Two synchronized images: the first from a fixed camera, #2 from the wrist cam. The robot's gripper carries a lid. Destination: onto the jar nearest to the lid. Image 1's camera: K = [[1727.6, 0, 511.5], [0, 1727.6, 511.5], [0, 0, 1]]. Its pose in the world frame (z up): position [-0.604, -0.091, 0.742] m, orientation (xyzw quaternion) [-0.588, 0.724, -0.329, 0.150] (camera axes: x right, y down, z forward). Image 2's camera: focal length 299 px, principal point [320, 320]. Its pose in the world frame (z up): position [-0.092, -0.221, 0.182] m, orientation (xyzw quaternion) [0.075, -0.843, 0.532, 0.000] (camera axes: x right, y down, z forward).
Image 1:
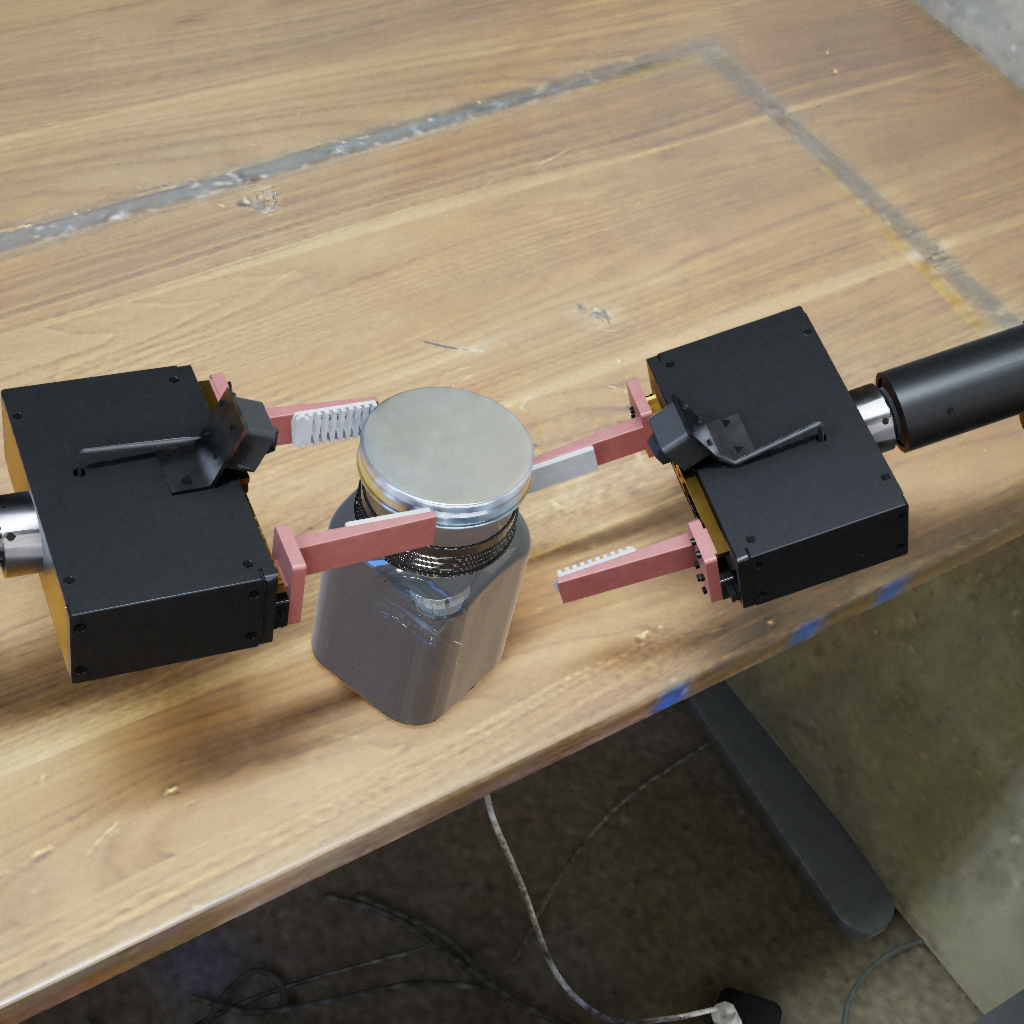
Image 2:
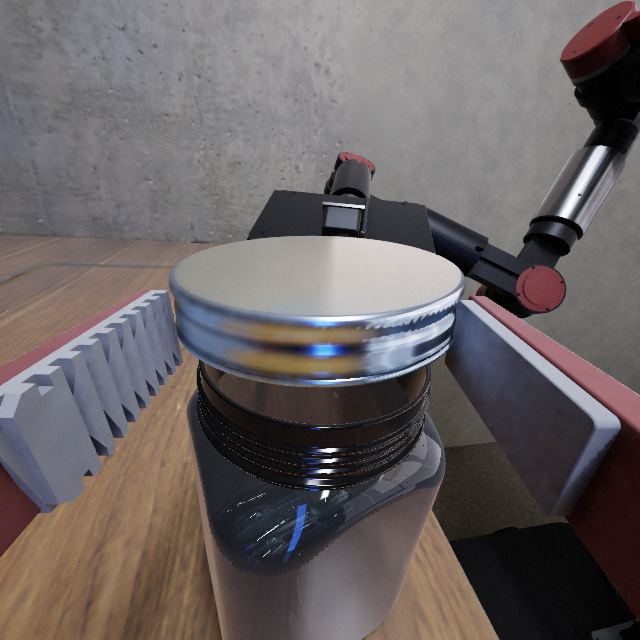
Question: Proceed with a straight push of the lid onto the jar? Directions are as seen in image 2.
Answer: No. Swing the lid's upper end 4° right, pivoting on its lower end. Then slide it straight on.

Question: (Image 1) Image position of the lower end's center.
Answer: [442, 468]

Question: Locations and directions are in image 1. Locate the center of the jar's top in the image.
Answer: [440, 488]

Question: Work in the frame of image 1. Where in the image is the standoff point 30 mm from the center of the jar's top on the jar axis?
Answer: [449, 445]

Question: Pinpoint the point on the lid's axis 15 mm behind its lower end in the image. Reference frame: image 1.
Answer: [446, 445]

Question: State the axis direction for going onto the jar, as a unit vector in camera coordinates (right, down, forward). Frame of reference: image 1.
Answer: [-0.17, 0.65, 0.74]

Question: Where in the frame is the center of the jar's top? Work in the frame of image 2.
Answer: [316, 344]

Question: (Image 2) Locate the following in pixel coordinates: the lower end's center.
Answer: [317, 308]

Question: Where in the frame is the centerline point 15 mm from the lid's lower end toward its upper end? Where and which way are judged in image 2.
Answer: [318, 262]

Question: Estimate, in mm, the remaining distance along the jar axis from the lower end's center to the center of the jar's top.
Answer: 14 mm

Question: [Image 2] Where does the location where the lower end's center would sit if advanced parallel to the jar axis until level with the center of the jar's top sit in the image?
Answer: [314, 345]

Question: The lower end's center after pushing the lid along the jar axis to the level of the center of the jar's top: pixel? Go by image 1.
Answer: [438, 487]
